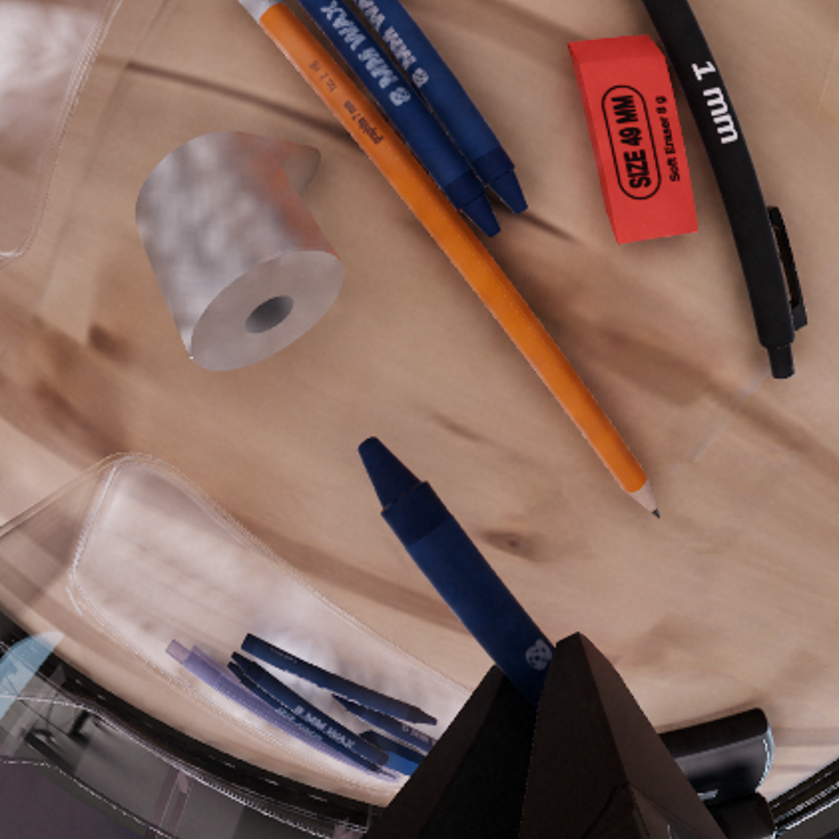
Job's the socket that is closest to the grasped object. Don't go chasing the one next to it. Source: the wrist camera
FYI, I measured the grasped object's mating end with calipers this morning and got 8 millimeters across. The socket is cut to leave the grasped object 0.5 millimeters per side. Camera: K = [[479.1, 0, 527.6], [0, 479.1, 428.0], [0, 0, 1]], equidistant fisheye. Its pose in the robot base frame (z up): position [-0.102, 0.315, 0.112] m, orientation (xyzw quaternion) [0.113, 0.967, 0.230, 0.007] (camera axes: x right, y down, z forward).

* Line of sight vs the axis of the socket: 61.3°

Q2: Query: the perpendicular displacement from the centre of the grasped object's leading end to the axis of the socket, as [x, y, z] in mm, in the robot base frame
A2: [3.2, 2.6, -2.3]

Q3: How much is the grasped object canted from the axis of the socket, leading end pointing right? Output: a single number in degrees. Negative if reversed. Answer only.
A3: 0.5
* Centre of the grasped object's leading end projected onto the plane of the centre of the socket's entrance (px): (274, 296)
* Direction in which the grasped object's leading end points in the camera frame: [-0.58, -0.82, -0.02]
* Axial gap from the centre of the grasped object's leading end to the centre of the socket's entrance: 26.7 mm
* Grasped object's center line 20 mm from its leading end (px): (449, 560)

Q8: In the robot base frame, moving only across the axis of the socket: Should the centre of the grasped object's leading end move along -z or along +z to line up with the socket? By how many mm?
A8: 2.3 mm -z
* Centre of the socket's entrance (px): (269, 315)
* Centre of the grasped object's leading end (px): (365, 441)
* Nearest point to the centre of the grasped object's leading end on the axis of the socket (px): (356, 454)

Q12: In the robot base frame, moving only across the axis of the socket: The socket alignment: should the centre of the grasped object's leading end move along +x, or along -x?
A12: +x

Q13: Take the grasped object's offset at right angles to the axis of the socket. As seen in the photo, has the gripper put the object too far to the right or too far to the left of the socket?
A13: It has put it too far to the right.

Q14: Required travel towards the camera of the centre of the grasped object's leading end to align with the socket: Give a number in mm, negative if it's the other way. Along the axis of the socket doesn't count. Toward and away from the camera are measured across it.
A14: -4.2

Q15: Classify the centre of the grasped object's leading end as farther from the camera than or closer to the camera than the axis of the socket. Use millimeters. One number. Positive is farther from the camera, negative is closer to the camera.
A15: -4.2
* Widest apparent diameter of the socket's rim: 56 px
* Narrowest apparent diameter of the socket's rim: 26 px

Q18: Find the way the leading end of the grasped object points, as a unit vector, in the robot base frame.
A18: [0.38, -0.85, -0.37]
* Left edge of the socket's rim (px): (246, 330)
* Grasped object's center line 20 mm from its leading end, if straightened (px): (451, 559)
